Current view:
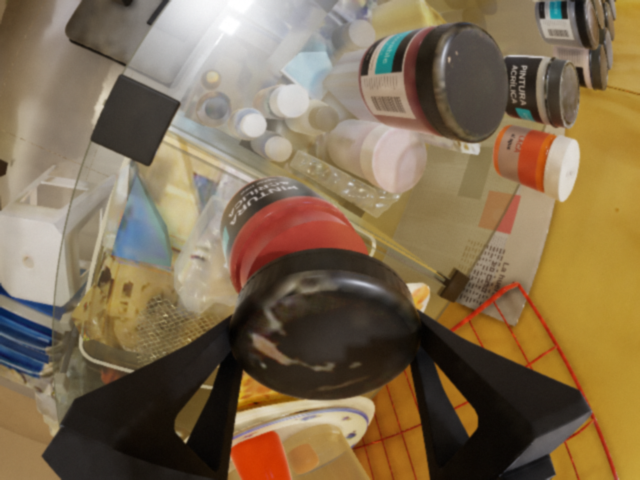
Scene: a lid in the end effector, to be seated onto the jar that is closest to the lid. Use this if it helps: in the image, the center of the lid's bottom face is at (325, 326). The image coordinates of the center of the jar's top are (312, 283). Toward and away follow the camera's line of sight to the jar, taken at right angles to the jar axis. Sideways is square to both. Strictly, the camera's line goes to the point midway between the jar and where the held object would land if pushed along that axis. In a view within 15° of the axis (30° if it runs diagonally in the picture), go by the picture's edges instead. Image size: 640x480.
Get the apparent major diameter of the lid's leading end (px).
178 px

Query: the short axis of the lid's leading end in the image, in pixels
128 px

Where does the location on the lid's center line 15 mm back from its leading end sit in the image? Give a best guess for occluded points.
(325, 356)

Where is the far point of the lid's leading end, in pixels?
(354, 372)

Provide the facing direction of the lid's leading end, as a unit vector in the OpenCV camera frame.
[0.00, -0.47, 0.88]

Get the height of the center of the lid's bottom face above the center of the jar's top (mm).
26.2 mm

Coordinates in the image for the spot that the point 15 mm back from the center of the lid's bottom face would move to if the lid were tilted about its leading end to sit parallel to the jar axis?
(343, 353)

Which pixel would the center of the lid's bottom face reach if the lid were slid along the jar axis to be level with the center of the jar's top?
(300, 289)

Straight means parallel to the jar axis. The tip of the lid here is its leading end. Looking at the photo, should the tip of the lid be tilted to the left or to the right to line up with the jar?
To the left.

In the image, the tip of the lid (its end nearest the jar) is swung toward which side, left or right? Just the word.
right

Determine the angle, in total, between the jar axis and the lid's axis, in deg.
24°
